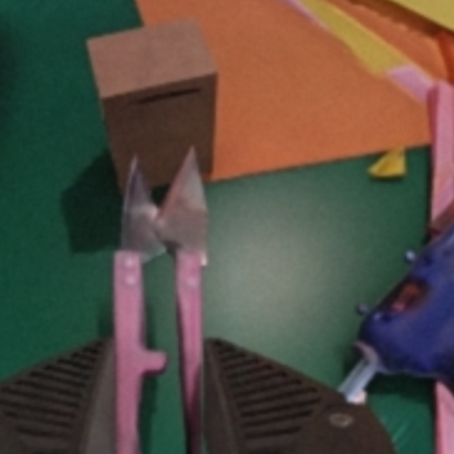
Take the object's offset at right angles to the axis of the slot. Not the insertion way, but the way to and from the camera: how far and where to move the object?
3 mm farther from the camera

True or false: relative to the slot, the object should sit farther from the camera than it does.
True

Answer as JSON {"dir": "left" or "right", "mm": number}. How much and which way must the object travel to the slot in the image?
{"dir": "right", "mm": 5}

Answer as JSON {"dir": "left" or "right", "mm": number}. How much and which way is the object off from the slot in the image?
{"dir": "left", "mm": 5}

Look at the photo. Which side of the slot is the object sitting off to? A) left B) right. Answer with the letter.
A

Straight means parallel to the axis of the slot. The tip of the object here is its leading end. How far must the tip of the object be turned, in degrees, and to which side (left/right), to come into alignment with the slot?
13 degrees, left

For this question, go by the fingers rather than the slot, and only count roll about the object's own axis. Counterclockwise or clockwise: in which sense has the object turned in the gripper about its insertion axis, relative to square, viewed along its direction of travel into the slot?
Counterclockwise

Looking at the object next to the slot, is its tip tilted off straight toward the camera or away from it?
Its tip is tilted off away from the camera.

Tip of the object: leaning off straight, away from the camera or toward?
Away
